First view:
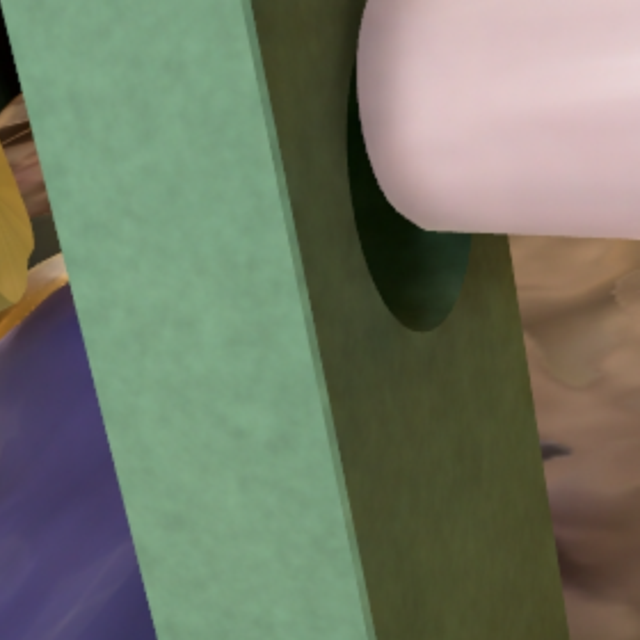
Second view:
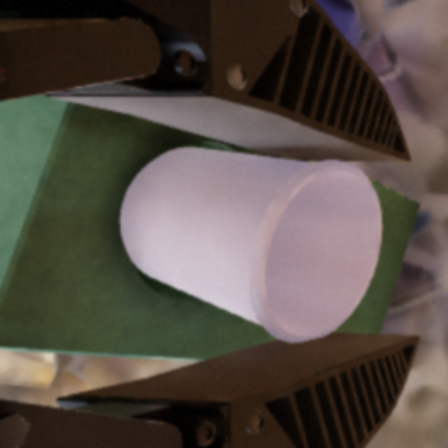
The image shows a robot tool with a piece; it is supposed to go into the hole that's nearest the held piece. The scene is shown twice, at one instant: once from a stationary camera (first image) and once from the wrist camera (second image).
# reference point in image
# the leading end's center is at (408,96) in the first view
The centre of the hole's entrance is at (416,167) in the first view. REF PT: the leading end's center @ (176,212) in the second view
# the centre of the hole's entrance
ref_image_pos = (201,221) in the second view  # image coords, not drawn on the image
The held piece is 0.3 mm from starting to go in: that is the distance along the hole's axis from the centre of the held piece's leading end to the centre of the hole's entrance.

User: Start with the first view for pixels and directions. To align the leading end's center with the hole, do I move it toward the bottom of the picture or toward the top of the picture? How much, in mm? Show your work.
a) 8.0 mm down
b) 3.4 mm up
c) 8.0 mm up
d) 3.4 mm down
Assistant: Leading end at (408,96), hole at (416,167)
Gap along the axis ≈ 0.3 mm
Pushed straight in, it lands at (405,96)
Its miss has a component of 71.2 px toward the top of the picture
Scale that way ≈ 8.94 px/mm
Offset = 71.2 / 8.94 = 8.0 mm
=> a

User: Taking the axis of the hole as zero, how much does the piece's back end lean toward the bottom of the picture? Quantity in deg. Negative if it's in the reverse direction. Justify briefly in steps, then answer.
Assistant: Leading end at (408,96)
20 mm back along its center line: (592,71)
If it were straight, that would be at (592,69)
The difference has a component of 1.8 px toward the bottom of the picture
At about 9.78 px/mm, that's 1.8 / 9.78 = 0.2 mm
Its back end leans asin(0.2 / 20) = 1° that way, so its leading end points toward the top of the picture
=> 1

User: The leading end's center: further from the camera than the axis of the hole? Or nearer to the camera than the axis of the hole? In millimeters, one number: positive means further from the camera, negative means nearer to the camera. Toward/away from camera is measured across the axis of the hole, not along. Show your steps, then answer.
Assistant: The first view: leading end at (408,96), hole at (416,167)
The second view: leading end at (176,212), hole at (201,221)
Let g be the gap along the axis, d the offset away from the first view's camera, and s the offset downward in the first view
s ≈ -8.0 mm
In the first view it looks -0.2 mm out along the axis: 0.93 g + 0.36 d + 0.01 s = -0.2
In the second view it looks -0.5 mm across the axis (down is positive): -0.98 d + 0.21 s = -0.5
Solving: g = 0.3 mm, d = -1.2 mm
=> -1.2

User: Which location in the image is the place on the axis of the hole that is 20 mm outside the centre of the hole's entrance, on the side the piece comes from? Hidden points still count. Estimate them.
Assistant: (598,146)

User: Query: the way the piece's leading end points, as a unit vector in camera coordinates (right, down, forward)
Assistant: [-0.81, 0.02, 0.59]

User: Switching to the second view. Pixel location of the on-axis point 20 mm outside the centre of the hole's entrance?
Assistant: (277,241)

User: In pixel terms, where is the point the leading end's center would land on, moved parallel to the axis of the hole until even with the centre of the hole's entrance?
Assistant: (175,212)

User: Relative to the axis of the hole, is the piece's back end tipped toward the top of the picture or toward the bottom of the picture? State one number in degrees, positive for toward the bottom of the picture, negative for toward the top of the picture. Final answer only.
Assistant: 1
